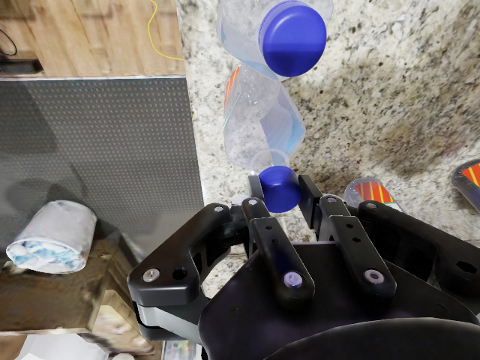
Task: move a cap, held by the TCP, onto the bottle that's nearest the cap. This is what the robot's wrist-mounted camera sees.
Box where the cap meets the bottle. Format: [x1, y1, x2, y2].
[230, 130, 330, 230]
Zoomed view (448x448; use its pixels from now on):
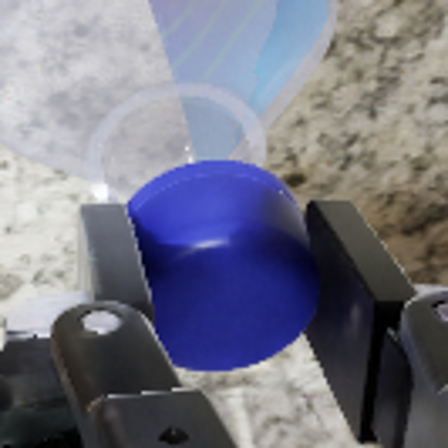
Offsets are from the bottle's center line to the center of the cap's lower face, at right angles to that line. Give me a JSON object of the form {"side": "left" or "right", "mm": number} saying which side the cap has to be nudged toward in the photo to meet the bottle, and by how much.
{"side": "left", "mm": 2.1}
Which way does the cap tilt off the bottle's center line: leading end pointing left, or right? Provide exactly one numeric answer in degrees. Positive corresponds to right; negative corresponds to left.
1.0
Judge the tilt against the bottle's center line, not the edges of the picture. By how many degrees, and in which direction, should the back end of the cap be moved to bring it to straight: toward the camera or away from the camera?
4.7°, away from the camera
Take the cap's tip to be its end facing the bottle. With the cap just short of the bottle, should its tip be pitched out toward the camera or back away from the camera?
Out toward the camera
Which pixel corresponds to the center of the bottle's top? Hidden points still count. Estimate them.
(188, 213)
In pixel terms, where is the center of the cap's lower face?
(207, 235)
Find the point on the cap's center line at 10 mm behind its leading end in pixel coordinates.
(216, 275)
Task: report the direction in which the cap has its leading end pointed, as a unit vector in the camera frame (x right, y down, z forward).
[-0.03, -0.63, 0.78]
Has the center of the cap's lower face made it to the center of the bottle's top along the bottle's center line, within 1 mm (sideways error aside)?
no
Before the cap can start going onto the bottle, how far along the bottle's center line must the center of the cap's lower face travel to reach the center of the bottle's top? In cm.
0.61 cm
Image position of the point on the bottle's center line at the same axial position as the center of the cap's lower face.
(194, 238)
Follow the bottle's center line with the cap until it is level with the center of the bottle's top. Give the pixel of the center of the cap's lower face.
(200, 210)
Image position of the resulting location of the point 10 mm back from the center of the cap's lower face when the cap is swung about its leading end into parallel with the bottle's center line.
(218, 279)
